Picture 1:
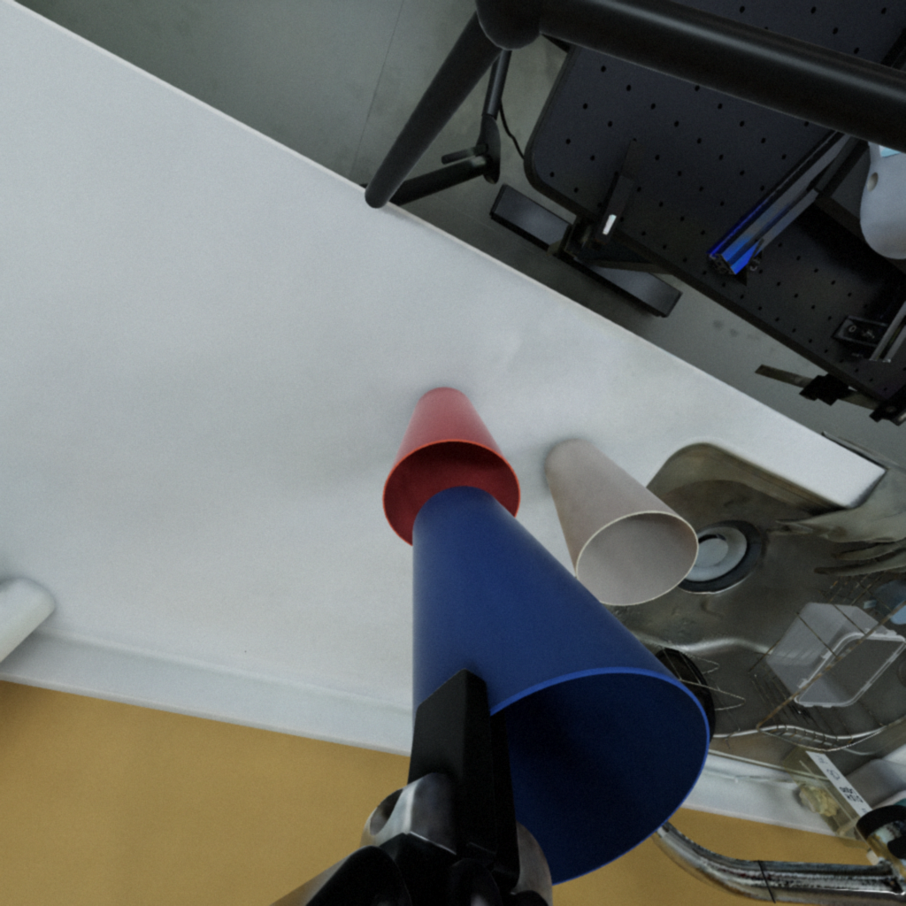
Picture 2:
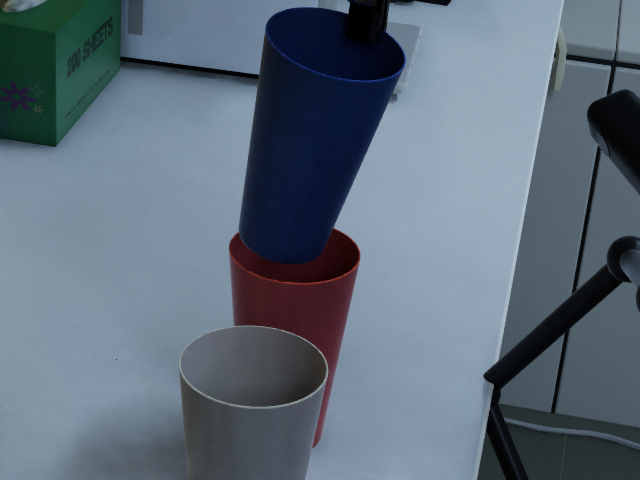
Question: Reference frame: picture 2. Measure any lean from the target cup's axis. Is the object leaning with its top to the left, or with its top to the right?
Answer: Top to the right
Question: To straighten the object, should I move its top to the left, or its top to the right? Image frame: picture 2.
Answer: Top to the left
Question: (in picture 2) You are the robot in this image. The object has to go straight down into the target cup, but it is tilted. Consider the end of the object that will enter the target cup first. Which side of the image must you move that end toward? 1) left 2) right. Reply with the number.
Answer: 2
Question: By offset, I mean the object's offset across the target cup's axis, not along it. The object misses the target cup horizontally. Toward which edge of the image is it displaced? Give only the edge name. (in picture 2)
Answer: left
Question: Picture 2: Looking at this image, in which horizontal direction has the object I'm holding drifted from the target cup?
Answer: To the left.
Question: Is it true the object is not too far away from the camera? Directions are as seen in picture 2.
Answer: Yes
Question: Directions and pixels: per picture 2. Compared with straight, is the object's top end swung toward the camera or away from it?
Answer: The top end is swung toward the camera.
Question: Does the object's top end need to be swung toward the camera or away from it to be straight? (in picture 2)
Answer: The top end needs to be swung away from the camera.
